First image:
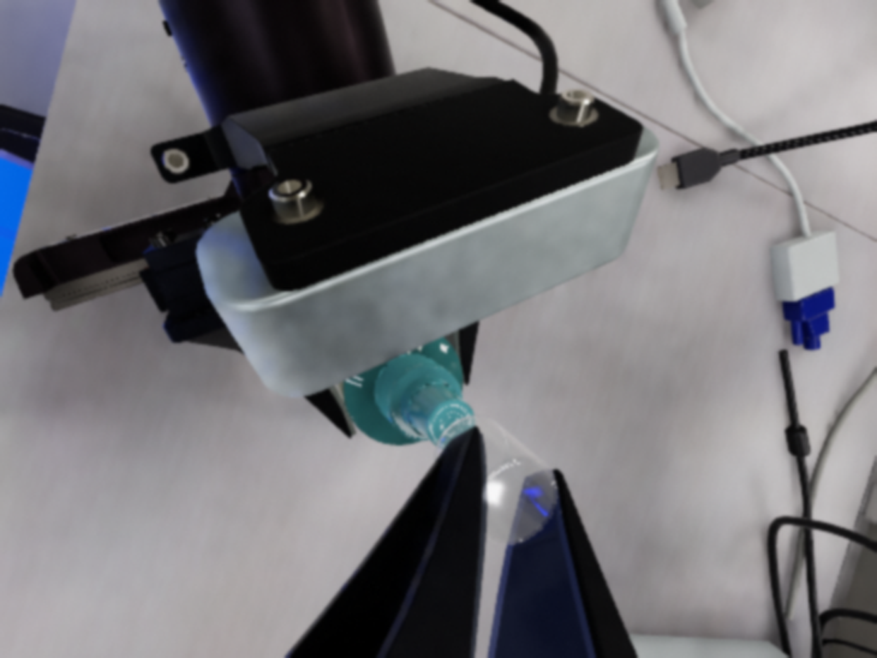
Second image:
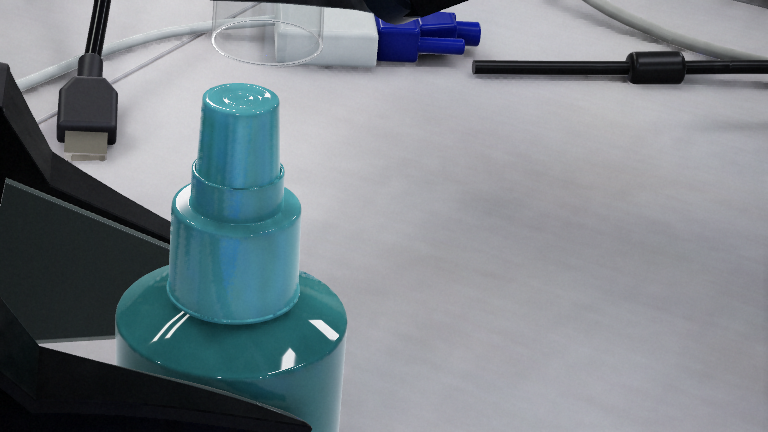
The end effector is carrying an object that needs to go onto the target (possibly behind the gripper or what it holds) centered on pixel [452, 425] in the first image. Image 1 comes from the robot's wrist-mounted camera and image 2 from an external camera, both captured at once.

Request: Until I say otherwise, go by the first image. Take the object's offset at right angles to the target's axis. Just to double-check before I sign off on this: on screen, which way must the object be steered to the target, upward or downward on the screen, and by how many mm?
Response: Upward, 4.2 mm
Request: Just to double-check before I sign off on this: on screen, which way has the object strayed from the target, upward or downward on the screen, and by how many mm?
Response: Downward, 4.2 mm
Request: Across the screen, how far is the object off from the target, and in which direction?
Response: 1.2 mm to the right
